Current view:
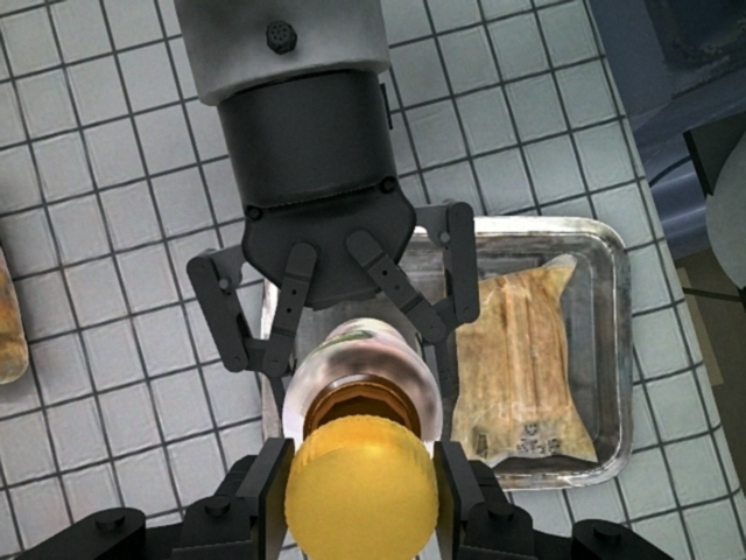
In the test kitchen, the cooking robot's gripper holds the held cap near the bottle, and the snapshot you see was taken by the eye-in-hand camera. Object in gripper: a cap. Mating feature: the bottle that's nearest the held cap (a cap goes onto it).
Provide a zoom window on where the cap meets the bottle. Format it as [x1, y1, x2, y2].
[250, 270, 540, 560]
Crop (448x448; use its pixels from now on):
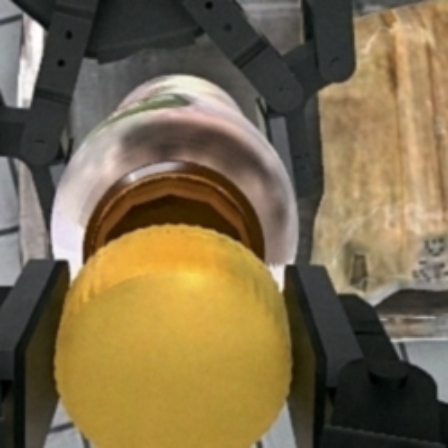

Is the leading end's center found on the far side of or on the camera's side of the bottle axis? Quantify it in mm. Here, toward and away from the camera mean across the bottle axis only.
far side, 3.2 mm

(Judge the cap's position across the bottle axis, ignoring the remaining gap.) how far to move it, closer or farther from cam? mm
closer, 3.2 mm

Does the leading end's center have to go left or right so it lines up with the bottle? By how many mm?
left, 0.6 mm

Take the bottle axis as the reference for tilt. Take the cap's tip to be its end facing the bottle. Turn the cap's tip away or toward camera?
away

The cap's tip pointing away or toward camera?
toward

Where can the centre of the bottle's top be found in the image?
(173, 271)

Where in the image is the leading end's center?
(174, 325)

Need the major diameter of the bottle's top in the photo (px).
169 px

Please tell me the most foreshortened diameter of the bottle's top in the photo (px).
164 px

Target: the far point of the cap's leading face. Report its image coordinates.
(172, 422)

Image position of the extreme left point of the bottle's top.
(89, 269)

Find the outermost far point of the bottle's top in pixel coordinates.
(170, 356)

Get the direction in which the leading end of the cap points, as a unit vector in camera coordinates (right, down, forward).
[0.00, -0.24, 0.97]

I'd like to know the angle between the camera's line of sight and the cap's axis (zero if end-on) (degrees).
34°

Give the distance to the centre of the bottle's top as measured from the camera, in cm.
17.9 cm

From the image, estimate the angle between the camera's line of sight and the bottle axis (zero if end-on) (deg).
15°

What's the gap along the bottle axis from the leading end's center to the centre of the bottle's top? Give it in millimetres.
Hard to tell when looking along the axis: probably 13 to 32 mm. A look from the side would settle it.

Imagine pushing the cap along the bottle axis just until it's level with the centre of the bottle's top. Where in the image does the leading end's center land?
(175, 287)

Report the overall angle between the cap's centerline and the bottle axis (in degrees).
16°
